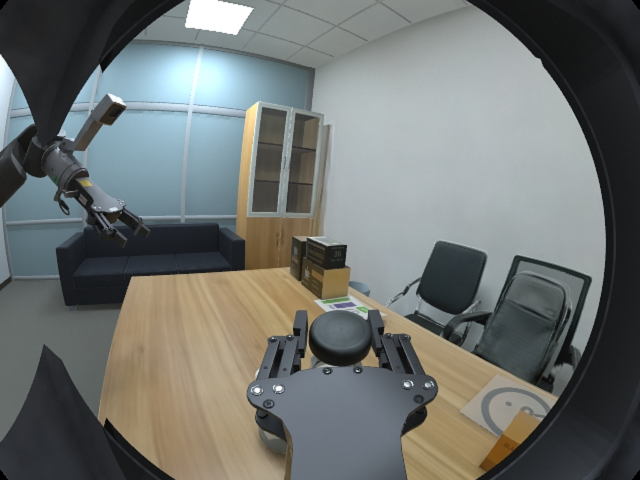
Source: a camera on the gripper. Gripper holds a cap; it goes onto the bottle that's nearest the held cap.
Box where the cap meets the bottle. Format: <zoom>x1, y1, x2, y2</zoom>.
<zoom>310, 310, 420, 420</zoom>
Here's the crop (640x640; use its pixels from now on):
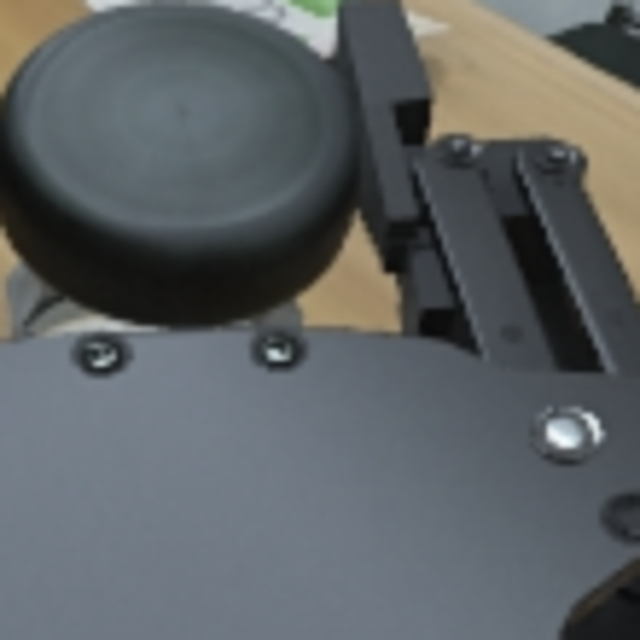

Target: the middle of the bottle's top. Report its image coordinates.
(155, 300)

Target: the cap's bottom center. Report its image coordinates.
(174, 187)

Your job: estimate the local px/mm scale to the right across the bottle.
8.5

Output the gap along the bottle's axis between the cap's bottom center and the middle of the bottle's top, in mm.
16 mm

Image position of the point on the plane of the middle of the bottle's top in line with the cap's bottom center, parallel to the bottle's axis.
(157, 298)

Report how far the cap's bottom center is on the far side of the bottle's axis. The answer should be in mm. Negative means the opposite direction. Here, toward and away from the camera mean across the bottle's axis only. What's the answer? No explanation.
1

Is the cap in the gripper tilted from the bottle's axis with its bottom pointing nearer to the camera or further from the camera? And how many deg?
Further, 17 deg

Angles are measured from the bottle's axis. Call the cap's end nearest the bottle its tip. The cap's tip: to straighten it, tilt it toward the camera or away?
Toward, by 17°.

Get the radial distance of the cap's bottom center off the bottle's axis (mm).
1 mm
